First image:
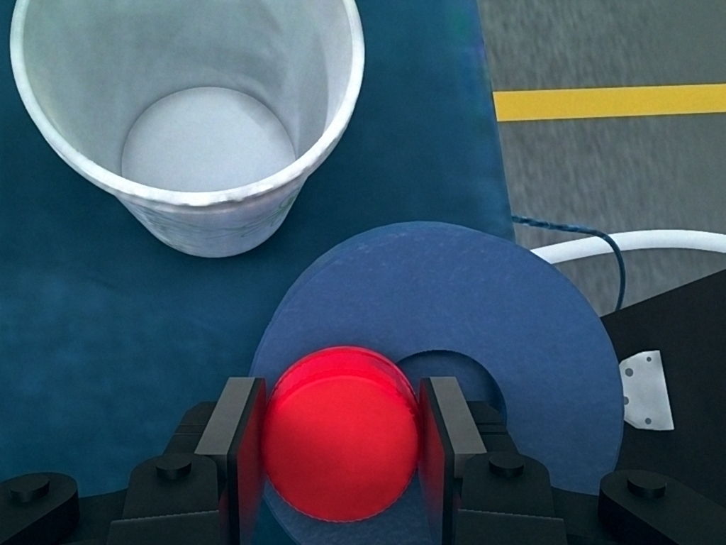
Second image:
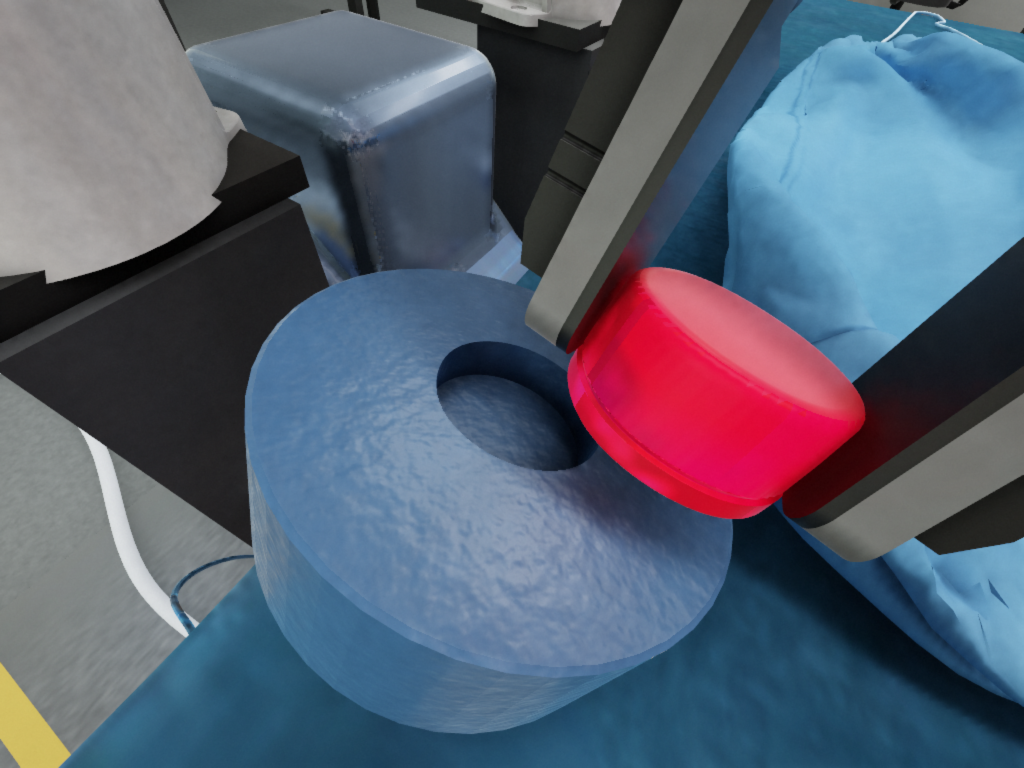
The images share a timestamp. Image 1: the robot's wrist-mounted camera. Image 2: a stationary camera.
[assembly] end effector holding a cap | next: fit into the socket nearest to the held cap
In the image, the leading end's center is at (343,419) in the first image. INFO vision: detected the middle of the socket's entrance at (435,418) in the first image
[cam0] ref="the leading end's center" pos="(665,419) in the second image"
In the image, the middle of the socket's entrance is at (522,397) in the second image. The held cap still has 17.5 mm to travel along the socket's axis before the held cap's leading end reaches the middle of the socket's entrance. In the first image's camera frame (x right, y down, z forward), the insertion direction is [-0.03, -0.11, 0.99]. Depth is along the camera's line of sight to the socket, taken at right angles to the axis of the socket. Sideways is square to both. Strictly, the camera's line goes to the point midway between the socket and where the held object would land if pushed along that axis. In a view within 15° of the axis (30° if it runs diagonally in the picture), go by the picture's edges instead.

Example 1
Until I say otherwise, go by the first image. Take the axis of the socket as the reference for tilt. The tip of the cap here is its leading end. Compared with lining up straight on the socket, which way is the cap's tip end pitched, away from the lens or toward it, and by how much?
Toward the lens, 3°
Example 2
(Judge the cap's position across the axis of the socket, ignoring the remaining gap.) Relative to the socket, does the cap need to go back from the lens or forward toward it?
Back from the lens, 9.8 mm.
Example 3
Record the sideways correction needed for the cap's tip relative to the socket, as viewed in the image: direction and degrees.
Left, 2°
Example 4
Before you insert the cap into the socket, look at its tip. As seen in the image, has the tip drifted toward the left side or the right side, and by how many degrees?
The right side, 2 degrees
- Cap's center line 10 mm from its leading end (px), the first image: (342,437)
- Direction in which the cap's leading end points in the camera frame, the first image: [-0.01, -0.16, 0.99]
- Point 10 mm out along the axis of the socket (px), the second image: (543,358)
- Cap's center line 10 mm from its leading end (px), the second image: (713,367)
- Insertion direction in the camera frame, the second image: [-0.35, 0.70, 0.62]
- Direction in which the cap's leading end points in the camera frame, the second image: [-0.39, 0.71, 0.58]
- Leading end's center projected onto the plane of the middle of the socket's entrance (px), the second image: (605,488)
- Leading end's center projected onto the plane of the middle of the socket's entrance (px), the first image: (343,397)
